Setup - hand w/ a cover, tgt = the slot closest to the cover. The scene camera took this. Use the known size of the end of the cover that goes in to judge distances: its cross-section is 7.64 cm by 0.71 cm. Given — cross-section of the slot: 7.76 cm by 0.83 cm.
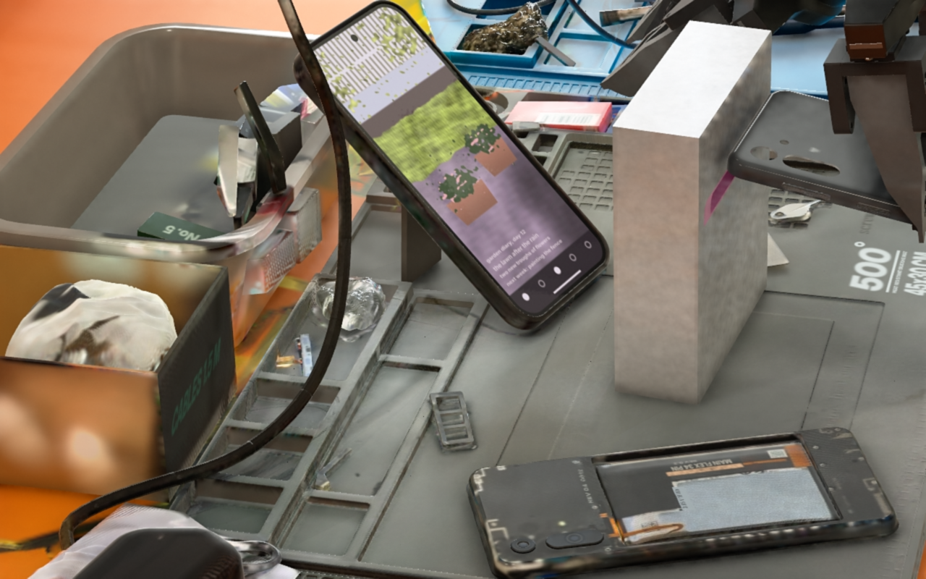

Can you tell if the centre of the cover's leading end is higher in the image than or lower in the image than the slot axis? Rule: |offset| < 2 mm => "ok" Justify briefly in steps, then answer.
Leading end at (747, 128), slot at (736, 164)
Gap along the axis ≈ 2.4 mm
Pushed straight in, it lands at (742, 127)
Its miss has a component of 37.8 px toward the top of the picture
Scale that way ≈ 2.35 px/mm
Offset = 37.8 / 2.35 = 16.1 mm
So: Higher
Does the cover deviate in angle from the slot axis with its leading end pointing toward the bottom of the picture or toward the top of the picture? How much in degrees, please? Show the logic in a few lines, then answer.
Leading end at (747, 128)
50 mm back along its center line: (860, 157)
If it were straight, that would be at (862, 143)
The difference has a component of 14.2 px toward the bottom of the picture
At about 2.38 px/mm, that's 14.2 / 2.38 = 6.0 mm
Its rear end leans asin(6.0 / 50) = 7° that way, so its leading end points toward the top of the picture
So: Up, 7°
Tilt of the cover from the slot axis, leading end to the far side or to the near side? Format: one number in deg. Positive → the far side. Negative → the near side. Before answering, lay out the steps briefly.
Leading end at (747, 128)
50 mm back along its center line: (860, 157)
If it were straight, that would be at (862, 143)
The difference has a component of 1.3 px to the far side
At about 0.48 px/mm, that's 1.3 / 0.48 = 2.7 mm
Its rear end leans asin(2.7 / 50) = 3° that way, so its leading end points to the near side
So: -3
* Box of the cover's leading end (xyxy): [724, 93, 769, 166]
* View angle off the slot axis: 76°
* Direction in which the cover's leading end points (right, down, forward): [-0.93, -0.26, 0.26]
